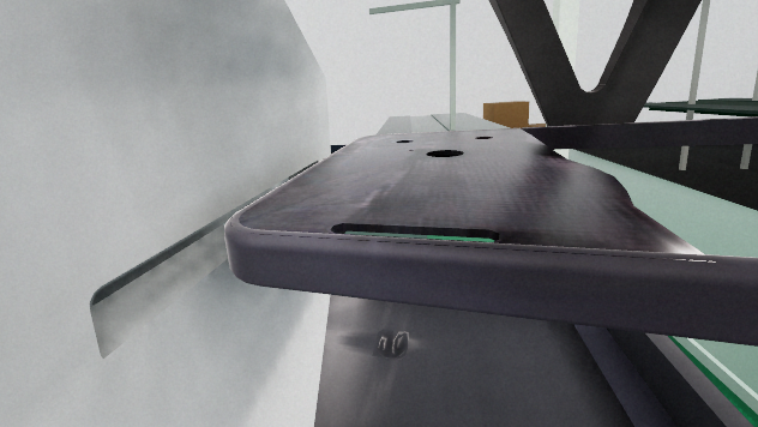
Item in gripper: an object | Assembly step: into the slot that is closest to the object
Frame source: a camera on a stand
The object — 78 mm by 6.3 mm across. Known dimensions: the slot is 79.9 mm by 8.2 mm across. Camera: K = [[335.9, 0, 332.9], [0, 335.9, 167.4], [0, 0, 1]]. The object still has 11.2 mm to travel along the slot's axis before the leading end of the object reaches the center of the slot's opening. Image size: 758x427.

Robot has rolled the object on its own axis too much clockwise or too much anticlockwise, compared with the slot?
anticlockwise

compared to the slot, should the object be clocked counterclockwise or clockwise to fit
clockwise

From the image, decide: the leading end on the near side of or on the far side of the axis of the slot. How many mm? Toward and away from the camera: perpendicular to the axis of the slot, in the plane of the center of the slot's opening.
Far side, 4.1 mm

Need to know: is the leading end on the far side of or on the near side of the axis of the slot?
Far side

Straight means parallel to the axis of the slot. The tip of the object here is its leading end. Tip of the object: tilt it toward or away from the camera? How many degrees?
Toward, 3°

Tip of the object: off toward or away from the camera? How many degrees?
Away, 3°
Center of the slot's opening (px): x=263, y=210
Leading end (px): x=317, y=174
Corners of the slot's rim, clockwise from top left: x=86, y=294, x=319, y=159, x=320, y=183, x=101, y=360
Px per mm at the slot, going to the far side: 2.2
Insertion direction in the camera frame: [-0.96, 0.01, 0.28]
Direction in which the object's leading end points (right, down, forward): [-0.94, 0.01, 0.34]
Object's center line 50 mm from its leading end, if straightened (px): x=574, y=173
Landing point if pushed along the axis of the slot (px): x=273, y=174
